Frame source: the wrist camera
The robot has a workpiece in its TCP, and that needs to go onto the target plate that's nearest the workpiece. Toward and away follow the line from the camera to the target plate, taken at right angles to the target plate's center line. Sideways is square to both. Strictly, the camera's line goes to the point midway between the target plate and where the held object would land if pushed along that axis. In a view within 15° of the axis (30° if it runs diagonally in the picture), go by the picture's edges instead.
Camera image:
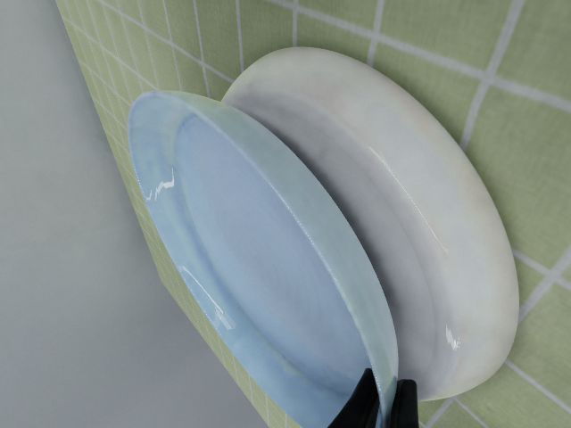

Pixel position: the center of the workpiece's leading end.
(262, 260)
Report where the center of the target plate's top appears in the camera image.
(297, 255)
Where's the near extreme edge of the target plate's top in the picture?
(398, 195)
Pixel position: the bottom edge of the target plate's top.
(390, 400)
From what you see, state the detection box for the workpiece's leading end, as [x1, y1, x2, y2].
[174, 99, 400, 400]
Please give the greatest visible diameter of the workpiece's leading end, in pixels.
349
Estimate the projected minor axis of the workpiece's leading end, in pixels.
140
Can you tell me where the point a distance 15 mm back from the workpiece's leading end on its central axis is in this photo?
(238, 276)
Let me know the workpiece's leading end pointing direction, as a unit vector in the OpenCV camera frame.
[0.75, -0.46, 0.47]
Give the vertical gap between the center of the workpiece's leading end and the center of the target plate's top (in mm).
12.0
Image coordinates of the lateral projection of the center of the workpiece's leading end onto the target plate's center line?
(278, 267)
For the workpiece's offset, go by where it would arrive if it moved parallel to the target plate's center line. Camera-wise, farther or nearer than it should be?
Farther
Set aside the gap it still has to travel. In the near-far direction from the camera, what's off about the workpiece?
It's too far from the camera.
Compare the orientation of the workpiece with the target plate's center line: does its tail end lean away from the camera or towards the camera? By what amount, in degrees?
0 degrees
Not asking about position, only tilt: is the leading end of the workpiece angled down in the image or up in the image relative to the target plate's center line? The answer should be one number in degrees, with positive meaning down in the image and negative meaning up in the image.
-1
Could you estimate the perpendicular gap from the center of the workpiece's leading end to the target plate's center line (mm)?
14.1
